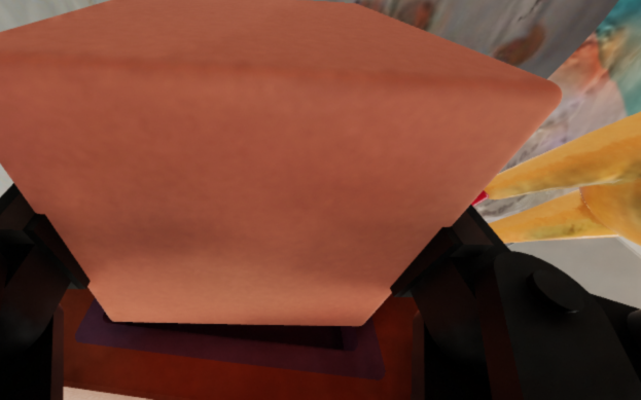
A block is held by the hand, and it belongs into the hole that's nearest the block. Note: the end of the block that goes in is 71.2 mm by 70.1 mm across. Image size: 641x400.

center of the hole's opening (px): (239, 227)
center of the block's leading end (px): (240, 222)
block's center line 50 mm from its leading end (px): (248, 106)
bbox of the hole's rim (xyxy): [99, 163, 360, 352]
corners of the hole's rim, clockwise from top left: (178, 163), (323, 169), (360, 352), (99, 322)
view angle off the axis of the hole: 36°
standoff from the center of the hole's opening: 3 mm
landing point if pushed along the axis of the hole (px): (241, 227)
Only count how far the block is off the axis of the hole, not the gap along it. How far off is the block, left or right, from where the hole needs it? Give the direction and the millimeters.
1 mm right
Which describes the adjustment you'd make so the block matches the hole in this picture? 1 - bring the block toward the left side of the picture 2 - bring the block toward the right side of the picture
1
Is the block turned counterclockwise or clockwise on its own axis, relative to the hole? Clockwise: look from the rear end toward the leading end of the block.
counterclockwise
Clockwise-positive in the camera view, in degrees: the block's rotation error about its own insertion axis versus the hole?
-6°
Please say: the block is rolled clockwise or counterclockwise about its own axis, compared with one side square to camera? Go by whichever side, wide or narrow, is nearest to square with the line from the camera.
counterclockwise
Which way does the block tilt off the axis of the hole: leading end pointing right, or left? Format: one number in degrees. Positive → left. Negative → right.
5
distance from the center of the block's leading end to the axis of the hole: 1 mm
